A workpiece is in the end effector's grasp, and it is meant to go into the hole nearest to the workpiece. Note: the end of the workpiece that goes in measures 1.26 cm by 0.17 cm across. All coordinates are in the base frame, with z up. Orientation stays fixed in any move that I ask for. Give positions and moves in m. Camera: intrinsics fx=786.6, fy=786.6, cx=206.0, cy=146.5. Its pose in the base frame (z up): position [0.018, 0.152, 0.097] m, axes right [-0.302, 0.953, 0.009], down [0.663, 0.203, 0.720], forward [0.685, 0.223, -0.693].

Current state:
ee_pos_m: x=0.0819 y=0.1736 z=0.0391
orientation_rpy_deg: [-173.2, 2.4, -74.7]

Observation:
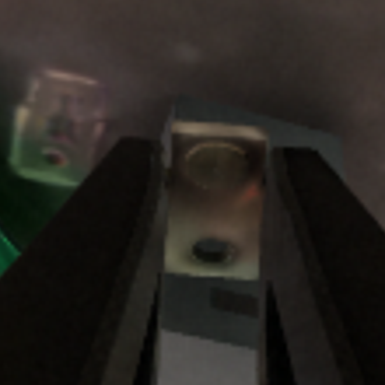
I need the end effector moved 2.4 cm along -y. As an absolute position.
x=0.0819 y=0.1496 z=0.0391
